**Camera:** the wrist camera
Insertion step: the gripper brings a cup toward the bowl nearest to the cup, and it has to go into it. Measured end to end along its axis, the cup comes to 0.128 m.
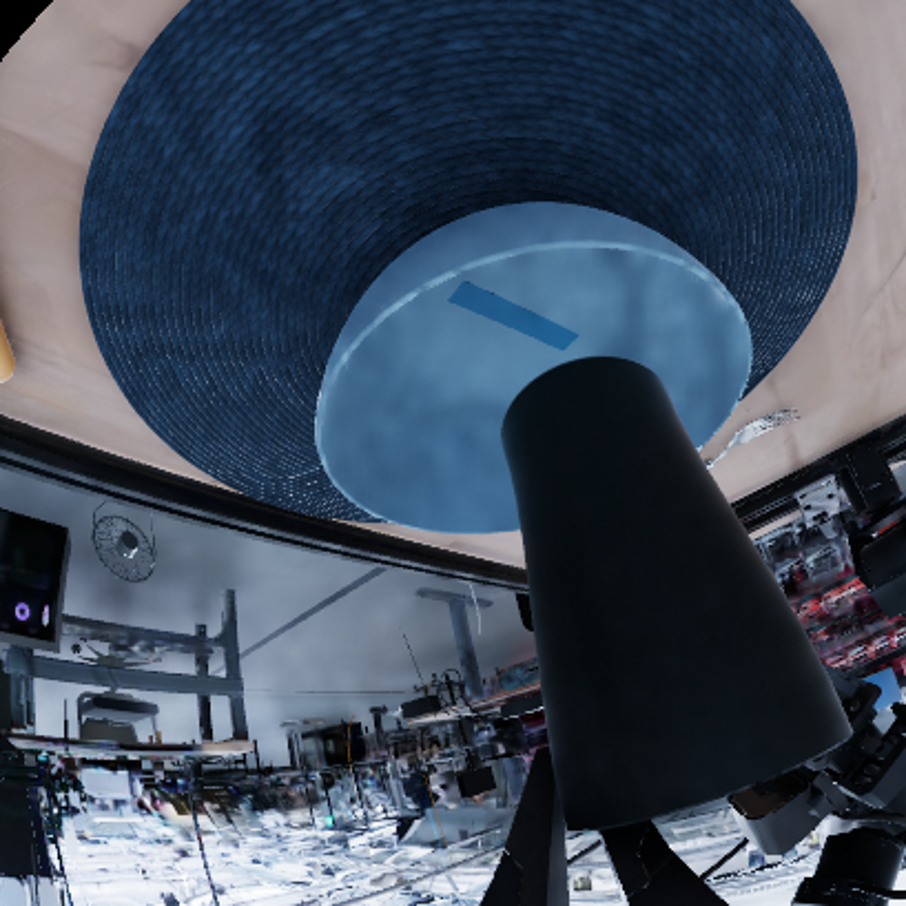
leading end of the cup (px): [584, 418]
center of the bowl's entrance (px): [546, 433]
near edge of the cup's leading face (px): [567, 358]
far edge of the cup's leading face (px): [597, 465]
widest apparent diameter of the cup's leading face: 166 px
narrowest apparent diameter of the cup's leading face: 110 px
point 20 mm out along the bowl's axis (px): [559, 477]
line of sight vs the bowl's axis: 56 degrees
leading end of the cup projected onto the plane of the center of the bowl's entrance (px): [580, 408]
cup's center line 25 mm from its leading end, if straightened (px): [604, 476]
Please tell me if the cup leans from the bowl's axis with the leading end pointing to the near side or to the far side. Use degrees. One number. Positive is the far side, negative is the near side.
+7
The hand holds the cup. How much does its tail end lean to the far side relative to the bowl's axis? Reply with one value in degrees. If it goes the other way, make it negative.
-7
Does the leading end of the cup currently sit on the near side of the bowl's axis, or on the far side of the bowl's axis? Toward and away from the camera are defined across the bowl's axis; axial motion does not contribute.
near side
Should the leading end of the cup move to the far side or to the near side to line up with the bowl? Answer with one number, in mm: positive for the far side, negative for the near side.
+8.6
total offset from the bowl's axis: 17.4 mm
